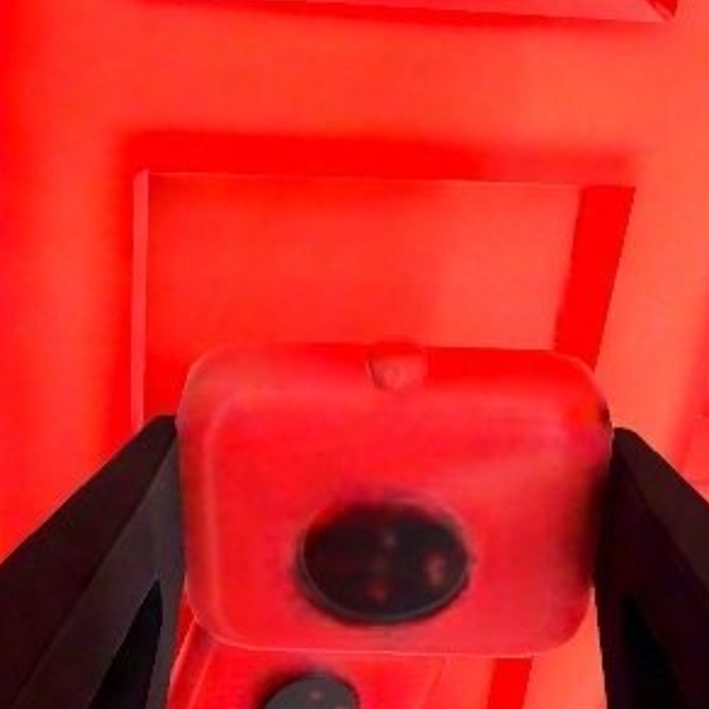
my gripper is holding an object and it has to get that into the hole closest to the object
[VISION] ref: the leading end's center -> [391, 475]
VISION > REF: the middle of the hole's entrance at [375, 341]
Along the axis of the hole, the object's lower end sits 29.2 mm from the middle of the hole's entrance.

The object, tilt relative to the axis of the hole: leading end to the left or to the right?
Right

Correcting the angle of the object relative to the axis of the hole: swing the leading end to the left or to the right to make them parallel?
Left

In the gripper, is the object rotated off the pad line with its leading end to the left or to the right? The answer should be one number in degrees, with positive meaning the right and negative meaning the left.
0

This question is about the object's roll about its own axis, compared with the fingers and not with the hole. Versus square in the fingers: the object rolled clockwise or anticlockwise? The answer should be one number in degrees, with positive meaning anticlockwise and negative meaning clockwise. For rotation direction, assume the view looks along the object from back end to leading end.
0

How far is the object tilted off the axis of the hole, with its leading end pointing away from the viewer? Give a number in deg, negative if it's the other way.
+2

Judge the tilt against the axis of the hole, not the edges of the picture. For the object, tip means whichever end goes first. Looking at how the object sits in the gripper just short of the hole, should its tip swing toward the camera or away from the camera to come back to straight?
Its tip should swing 2° toward the camera.

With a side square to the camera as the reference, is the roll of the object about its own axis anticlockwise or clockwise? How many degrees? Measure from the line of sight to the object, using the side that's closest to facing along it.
Clockwise, 1°

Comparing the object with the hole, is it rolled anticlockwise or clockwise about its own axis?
Anticlockwise

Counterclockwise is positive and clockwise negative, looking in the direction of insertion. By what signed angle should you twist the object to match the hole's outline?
-5°

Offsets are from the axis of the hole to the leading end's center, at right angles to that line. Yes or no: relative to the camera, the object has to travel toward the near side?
No

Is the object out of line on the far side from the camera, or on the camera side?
On the camera side, 5.5 mm.
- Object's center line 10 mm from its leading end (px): [390, 552]
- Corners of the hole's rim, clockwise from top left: [133, 168], [638, 184], [570, 482], [127, 490]
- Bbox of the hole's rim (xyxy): [127, 168, 638, 490]
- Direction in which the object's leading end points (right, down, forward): [0.02, -0.41, 0.91]
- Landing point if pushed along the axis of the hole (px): [358, 309]
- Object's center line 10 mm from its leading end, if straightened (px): [406, 551]
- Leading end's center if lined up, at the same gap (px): [411, 511]
